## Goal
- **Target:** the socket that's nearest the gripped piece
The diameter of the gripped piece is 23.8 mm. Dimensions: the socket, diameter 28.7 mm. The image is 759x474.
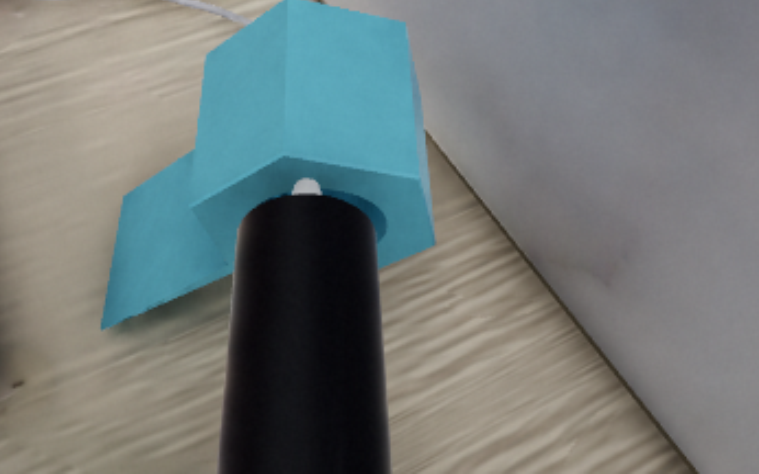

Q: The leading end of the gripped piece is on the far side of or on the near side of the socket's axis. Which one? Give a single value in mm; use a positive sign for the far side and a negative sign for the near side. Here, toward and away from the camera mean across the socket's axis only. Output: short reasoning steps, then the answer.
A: Leading end at [306, 186], socket at [316, 227]
Gap along the axis ≈ 3.2 mm
Pushed straight in, it lands at [307, 171]
Its miss has a component of 55.6 px to the near side
Scale that way ≈ 2.77 px/mm
Offset = 55.6 / 2.77 = 20.1 mm
So: -20.1

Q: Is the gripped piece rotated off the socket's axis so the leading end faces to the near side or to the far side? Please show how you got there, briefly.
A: If it were straight, the gripped piece would be seen about 57° from end-on
It's seen about 49° from end-on
Its tail end leans 57 - 49 = 8° to the near side, so its leading end points to the far side
So: Far side

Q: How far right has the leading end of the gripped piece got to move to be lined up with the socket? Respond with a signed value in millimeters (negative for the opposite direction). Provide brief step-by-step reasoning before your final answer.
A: Leading end at [306, 186], socket at [316, 227]
Gap along the axis ≈ 3.2 mm
Pushed straight in, it lands at [307, 171]
Its miss has a component of 9.8 px left
Scale that way ≈ 5.16 px/mm
Offset = 9.8 / 5.16 = 1.9 mm
So: 1.9

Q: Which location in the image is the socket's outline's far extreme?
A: [316, 261]

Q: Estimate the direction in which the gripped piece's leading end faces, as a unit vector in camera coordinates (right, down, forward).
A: [0.00, -0.70, 0.72]

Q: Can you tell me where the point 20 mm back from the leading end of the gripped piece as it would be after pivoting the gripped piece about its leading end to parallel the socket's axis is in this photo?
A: [305, 287]

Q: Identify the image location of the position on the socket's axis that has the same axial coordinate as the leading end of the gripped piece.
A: [316, 241]
